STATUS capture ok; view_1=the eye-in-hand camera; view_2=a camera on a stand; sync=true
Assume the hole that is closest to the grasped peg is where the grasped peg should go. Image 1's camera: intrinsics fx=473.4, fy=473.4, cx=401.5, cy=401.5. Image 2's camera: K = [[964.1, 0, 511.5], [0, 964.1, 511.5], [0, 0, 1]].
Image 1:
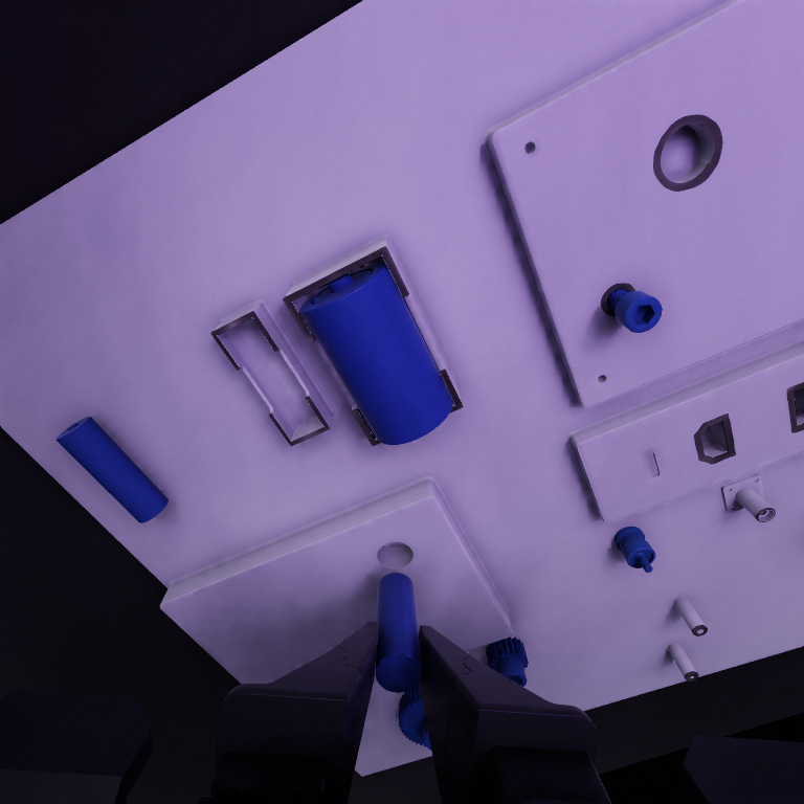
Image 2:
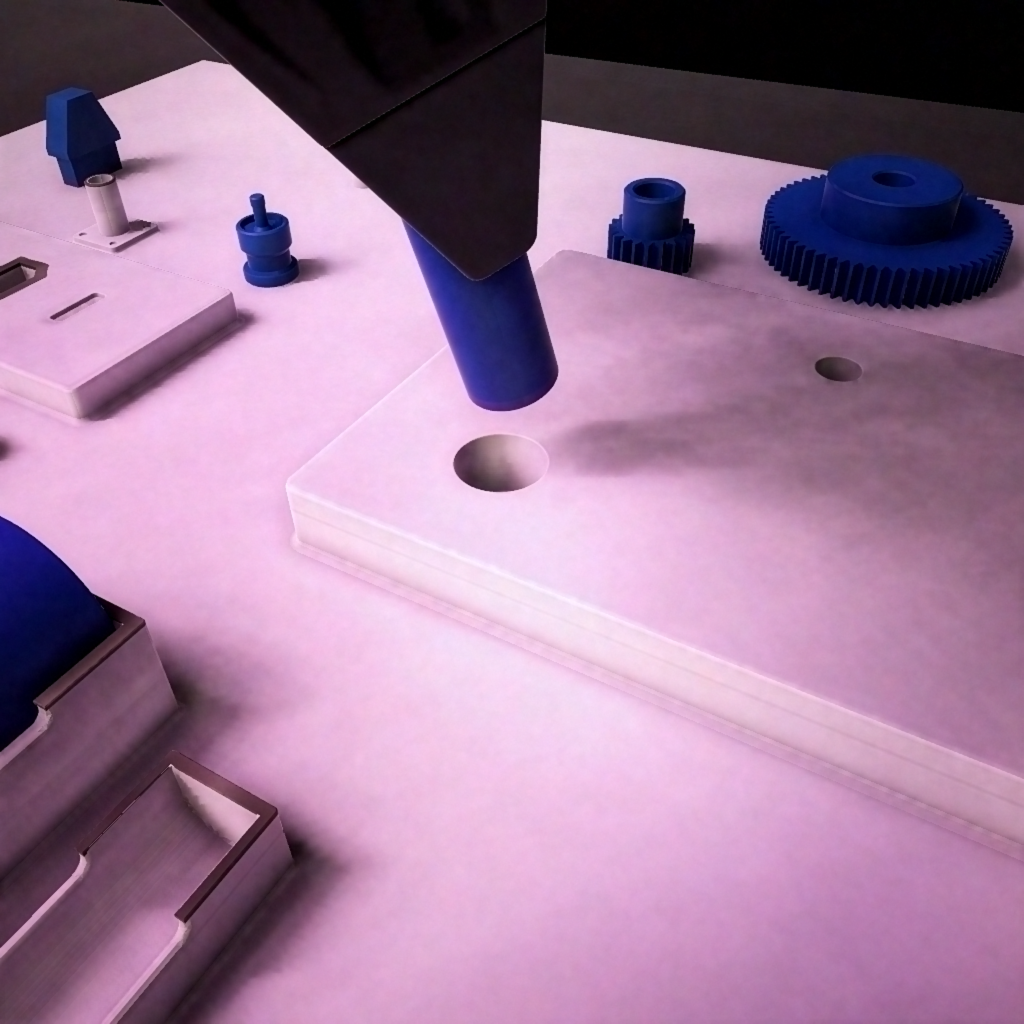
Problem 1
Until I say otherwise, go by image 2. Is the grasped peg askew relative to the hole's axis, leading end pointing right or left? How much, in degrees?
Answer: Right, 13 degrees
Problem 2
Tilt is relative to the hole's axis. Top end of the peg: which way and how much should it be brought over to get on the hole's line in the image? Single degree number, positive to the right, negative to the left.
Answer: 13°
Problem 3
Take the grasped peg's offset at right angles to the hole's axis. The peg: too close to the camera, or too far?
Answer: Too far
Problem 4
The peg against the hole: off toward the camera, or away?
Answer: away
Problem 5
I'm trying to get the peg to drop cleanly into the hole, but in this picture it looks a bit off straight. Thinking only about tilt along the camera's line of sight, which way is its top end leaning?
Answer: Toward the camera
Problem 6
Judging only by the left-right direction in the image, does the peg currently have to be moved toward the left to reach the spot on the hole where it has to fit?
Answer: Yes
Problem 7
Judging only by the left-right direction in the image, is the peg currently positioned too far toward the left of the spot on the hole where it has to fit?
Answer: No
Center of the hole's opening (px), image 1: (395, 555)
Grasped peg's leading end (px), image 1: (395, 588)
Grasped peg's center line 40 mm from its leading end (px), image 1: (398, 654)
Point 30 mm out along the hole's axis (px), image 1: (396, 610)
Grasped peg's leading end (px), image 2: (512, 380)
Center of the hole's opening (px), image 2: (500, 461)
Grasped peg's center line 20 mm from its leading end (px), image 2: (481, 284)
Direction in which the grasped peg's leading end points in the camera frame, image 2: [0.24, 0.64, 0.73]
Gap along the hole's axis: 16.1 mm
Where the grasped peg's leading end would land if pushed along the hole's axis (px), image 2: (514, 456)
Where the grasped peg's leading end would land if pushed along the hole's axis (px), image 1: (394, 560)
